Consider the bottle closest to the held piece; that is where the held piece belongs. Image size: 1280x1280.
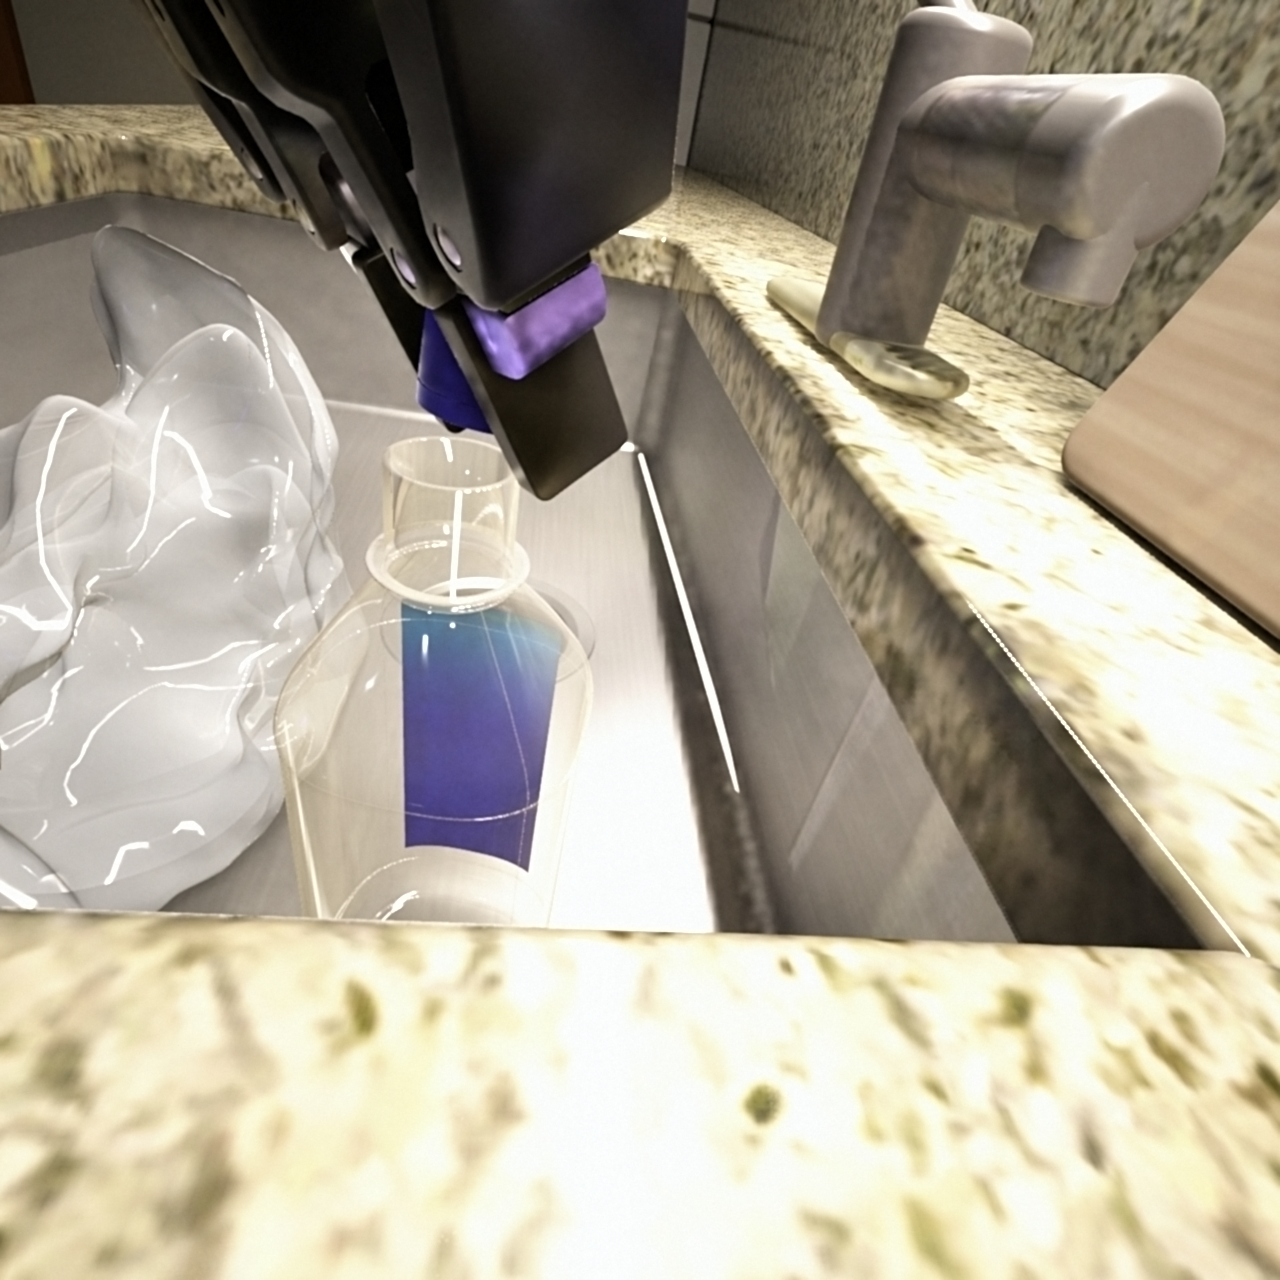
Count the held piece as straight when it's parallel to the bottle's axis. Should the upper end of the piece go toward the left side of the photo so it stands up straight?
Yes
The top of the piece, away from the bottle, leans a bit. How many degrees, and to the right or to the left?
4° to the right
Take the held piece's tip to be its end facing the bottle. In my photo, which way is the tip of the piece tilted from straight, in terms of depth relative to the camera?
Toward the camera
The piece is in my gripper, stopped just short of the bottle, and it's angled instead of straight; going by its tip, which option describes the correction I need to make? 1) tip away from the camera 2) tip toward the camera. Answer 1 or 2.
1
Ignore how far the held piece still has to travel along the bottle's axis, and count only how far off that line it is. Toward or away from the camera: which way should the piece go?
Toward the camera
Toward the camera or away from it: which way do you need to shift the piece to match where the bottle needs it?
Toward
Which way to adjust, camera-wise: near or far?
Near.
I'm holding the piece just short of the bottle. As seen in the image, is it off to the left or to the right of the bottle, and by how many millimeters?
To the right, 8 mm
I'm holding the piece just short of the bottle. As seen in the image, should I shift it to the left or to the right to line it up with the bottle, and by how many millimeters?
To the left, 8 mm
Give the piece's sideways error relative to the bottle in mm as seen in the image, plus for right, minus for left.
+8 mm
